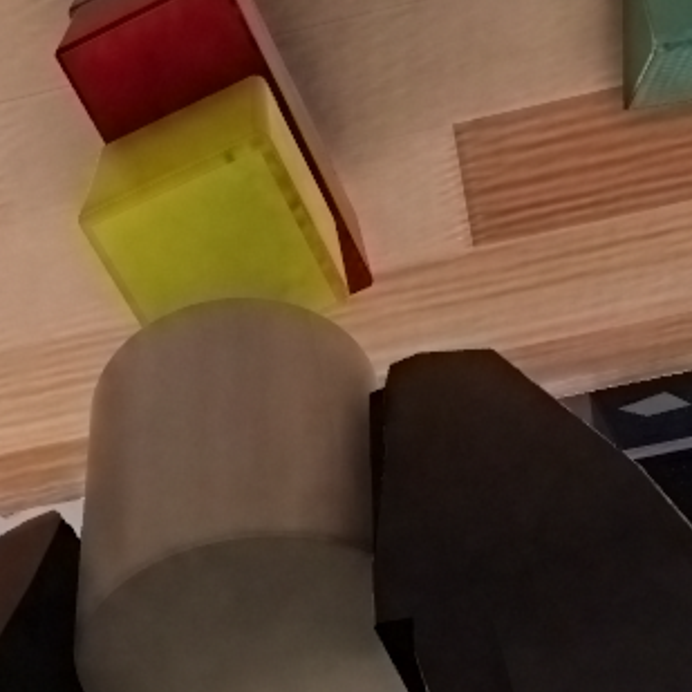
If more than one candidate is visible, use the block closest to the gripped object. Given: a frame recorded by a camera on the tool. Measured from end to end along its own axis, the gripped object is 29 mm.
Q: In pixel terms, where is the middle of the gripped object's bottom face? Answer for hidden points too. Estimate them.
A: (236, 412)
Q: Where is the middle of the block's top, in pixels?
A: (215, 266)
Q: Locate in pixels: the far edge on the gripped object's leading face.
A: (231, 514)
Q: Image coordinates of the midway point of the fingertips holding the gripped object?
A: (261, 516)
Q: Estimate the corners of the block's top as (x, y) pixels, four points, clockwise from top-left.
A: (72, 223), (261, 134), (352, 307), (173, 383)
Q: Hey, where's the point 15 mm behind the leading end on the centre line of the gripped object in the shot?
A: (248, 525)
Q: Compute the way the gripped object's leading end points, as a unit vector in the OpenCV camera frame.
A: [-0.08, -0.54, 0.84]
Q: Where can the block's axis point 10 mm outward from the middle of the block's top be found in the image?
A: (213, 302)
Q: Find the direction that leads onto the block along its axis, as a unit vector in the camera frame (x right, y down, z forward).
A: [-0.01, -0.44, 0.90]
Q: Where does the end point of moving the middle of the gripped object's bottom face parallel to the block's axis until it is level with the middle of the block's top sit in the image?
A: (237, 230)
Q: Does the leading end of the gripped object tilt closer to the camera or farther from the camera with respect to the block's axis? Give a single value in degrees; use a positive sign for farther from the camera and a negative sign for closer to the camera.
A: -6
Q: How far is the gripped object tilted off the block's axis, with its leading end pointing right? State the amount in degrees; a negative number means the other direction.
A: -4
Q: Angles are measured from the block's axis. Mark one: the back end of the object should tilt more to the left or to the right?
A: left
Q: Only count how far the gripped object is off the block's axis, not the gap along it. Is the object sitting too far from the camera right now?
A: No
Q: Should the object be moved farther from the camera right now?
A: Yes
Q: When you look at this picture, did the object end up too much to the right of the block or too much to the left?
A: right
